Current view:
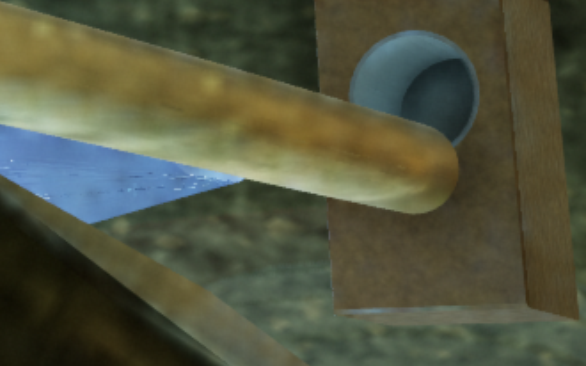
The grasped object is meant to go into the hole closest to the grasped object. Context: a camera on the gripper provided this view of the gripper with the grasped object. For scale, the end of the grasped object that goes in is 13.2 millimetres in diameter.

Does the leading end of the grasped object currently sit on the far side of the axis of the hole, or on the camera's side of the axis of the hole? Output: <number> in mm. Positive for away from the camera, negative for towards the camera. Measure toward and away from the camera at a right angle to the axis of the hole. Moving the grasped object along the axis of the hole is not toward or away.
-9
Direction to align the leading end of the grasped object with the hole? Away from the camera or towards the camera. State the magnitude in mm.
away, 9 mm
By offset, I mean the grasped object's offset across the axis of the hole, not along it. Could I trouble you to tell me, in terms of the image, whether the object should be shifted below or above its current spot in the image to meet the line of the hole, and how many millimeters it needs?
Above, 10 mm
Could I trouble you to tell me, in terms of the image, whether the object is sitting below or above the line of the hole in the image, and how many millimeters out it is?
Below, 10 mm
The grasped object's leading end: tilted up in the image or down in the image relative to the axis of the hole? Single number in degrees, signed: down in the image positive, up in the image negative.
-2
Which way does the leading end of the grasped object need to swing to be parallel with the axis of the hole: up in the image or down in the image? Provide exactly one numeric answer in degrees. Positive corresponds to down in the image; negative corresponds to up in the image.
2
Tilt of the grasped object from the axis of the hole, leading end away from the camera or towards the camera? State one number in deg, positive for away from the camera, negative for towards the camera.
-1
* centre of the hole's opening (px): [413, 95]
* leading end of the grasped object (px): [417, 169]
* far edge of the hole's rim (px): [358, 73]
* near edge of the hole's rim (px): [470, 118]
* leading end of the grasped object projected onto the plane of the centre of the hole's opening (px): [444, 179]
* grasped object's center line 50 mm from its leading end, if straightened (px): [277, 117]
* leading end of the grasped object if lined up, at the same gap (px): [386, 83]
